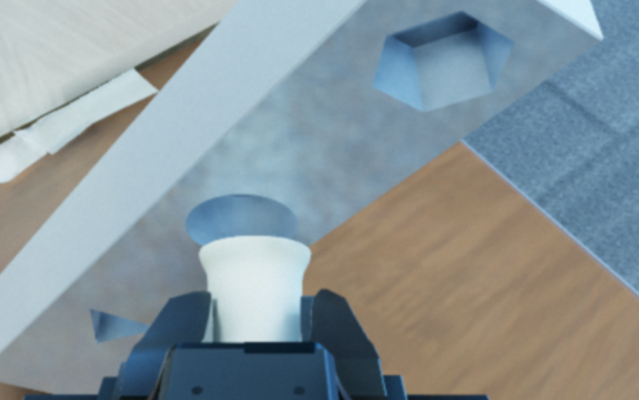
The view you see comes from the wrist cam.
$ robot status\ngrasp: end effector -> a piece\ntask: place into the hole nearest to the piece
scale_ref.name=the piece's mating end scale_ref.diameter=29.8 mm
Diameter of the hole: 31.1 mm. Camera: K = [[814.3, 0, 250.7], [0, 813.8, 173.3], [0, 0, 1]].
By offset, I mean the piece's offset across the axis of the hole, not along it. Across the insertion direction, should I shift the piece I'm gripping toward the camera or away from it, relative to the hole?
I should shift it away from the camera.
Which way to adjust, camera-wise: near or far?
Far.
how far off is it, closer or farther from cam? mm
closer, 2.0 mm
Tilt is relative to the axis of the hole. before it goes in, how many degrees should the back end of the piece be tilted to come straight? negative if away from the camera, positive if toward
+13°
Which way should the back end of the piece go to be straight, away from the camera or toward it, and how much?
Toward the camera, 13 degrees.
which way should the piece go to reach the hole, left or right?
left
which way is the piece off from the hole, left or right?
right
